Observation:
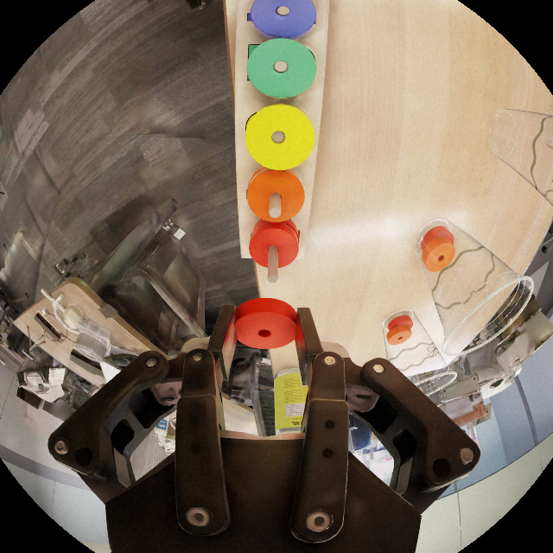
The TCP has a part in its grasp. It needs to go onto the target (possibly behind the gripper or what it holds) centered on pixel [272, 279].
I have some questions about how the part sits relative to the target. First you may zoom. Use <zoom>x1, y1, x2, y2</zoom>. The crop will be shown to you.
<zoom>190, 240, 290, 340</zoom>
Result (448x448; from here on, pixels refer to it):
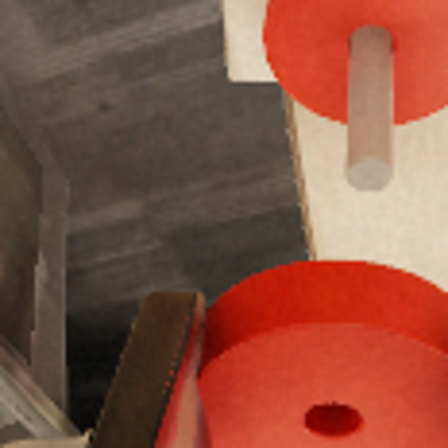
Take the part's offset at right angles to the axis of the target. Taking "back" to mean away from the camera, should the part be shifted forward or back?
forward
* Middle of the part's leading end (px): [338, 353]
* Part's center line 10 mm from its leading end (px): [337, 417]
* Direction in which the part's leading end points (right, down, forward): [-0.02, -0.67, 0.75]
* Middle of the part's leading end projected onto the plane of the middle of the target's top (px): [342, 217]
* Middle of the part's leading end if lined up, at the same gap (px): [368, 314]
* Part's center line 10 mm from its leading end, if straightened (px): [336, 418]
